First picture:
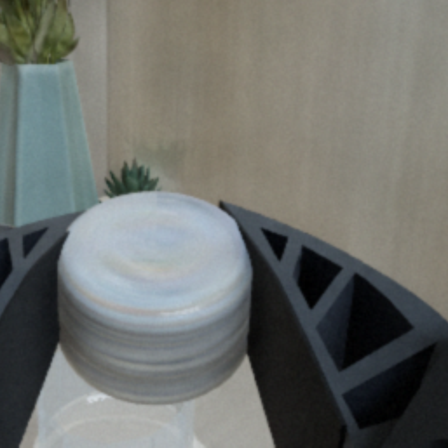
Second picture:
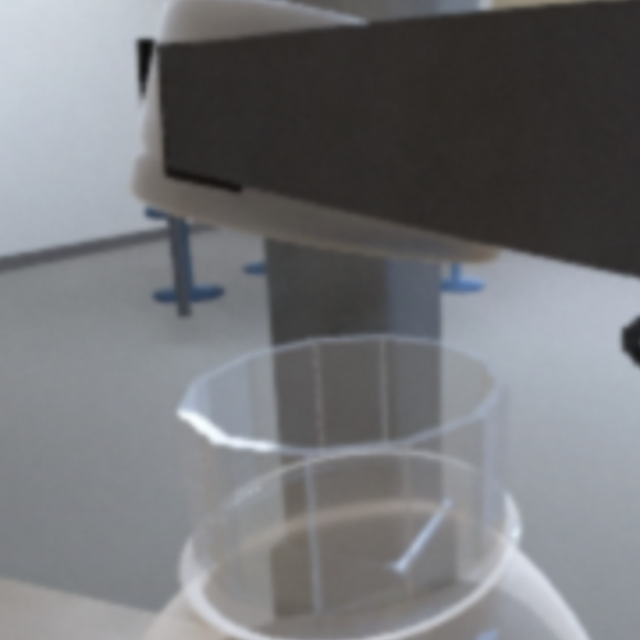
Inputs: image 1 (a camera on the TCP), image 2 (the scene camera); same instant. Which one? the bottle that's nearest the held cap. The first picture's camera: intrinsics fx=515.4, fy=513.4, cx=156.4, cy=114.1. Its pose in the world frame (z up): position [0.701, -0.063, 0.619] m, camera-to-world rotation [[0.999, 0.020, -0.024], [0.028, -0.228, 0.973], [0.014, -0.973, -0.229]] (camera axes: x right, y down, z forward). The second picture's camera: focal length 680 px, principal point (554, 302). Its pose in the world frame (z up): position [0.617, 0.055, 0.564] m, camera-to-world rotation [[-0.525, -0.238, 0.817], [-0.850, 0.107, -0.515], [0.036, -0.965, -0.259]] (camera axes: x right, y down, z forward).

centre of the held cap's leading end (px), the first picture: (154, 319)
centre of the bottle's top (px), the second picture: (354, 382)
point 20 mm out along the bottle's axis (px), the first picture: (115, 302)

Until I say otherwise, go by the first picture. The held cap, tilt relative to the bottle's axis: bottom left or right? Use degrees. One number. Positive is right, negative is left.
+0.6

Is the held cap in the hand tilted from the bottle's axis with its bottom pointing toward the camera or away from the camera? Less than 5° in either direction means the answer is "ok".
away
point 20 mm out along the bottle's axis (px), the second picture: (346, 207)
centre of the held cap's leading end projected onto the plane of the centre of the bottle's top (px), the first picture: (153, 384)
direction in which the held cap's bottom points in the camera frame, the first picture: [-0.01, 0.91, 0.42]

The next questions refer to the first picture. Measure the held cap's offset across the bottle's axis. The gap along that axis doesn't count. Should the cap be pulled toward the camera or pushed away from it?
pushed

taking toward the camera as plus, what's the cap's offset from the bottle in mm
+1 mm
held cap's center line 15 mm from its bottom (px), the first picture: (155, 264)

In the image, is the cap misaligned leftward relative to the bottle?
No

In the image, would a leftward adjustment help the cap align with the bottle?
Yes
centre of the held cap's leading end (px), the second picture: (331, 226)
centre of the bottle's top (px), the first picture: (115, 382)
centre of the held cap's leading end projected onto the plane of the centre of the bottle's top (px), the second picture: (337, 358)

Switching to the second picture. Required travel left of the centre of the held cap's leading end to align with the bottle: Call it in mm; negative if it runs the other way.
-2

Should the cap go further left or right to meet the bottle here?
right
